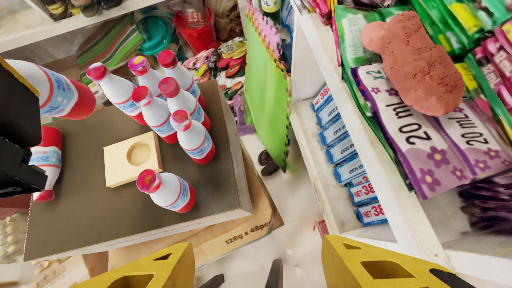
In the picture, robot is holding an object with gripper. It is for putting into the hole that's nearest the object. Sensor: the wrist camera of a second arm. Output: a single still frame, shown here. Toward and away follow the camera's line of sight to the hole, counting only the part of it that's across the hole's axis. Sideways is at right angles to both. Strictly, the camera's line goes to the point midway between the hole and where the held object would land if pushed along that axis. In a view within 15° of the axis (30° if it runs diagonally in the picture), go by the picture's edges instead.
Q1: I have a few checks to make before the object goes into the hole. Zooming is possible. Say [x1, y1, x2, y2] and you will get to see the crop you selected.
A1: [0, 0, 220, 220]
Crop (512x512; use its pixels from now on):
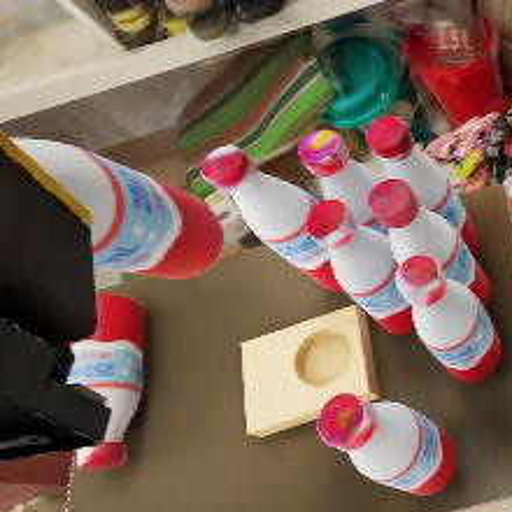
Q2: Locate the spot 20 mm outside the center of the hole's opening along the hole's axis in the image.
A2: (306, 348)
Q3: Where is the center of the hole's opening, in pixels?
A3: (322, 356)
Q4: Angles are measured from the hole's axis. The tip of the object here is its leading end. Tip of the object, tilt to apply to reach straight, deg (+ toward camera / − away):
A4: 25°
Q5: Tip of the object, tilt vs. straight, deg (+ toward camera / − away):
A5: -25°
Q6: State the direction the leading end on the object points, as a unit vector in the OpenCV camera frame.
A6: [-0.19, -0.02, 0.98]
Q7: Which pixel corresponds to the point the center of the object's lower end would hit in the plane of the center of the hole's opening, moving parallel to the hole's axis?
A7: (333, 329)
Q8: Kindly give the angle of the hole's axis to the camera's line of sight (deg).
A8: 38°
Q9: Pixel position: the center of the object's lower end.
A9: (180, 236)
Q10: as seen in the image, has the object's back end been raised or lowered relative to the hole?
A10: it's been lowered.
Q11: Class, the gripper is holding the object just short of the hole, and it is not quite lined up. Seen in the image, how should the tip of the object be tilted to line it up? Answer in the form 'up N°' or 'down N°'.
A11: down 10°
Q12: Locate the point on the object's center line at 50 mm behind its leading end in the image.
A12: (114, 218)
